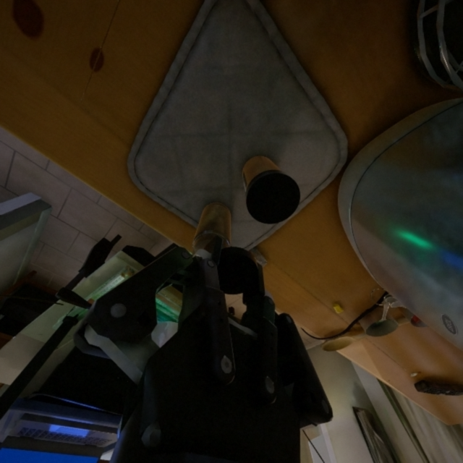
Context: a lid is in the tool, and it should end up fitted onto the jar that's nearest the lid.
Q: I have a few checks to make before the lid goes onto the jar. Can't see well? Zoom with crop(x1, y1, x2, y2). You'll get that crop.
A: crop(170, 180, 300, 310)
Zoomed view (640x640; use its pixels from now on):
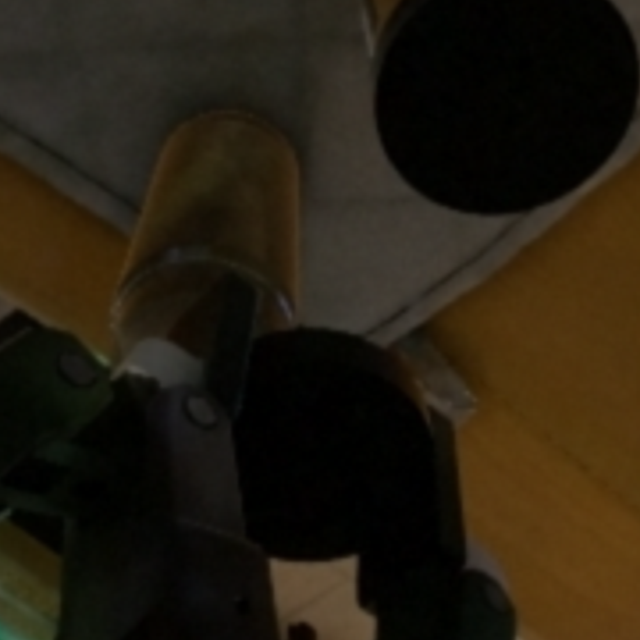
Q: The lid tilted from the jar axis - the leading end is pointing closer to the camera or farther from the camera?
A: farther
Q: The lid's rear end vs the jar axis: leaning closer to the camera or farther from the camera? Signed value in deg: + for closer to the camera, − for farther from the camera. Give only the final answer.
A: 7
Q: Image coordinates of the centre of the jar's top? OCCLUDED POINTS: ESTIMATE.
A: (198, 366)
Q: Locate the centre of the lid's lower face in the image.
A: (308, 430)
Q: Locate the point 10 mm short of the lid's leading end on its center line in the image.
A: (310, 466)
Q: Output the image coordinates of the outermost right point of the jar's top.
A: (288, 373)
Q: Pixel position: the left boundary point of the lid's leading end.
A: (188, 423)
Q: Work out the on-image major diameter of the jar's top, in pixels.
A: 179
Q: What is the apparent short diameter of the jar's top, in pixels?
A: 138
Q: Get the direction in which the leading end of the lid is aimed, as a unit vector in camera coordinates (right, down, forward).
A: [-0.02, -0.42, 0.91]
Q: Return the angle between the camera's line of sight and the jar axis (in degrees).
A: 39
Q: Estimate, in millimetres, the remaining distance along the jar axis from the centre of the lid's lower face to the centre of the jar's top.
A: 18 mm
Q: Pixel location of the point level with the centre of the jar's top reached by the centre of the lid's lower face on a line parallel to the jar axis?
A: (308, 367)
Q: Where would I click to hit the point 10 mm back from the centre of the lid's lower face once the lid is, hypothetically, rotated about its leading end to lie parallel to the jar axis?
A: (309, 471)
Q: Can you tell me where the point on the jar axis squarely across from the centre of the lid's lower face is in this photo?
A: (188, 429)
